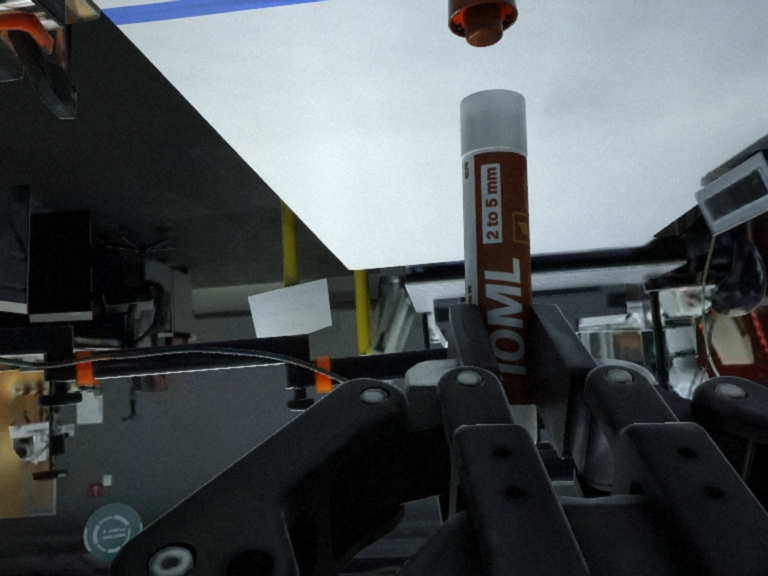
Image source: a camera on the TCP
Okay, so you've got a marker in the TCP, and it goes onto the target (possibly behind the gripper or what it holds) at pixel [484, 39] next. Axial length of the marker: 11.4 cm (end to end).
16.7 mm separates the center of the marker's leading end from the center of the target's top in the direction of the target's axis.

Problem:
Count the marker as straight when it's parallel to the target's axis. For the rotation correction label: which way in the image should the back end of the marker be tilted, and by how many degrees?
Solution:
Right, 4°

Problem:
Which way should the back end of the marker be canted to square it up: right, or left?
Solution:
It should be canted right.

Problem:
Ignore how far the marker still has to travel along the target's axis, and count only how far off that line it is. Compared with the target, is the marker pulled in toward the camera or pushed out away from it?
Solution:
Pushed out
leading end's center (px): (492, 102)
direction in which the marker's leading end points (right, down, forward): [-0.01, -0.99, 0.13]
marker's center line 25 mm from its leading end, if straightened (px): (501, 190)
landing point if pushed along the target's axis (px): (486, 45)
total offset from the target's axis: 3.7 mm
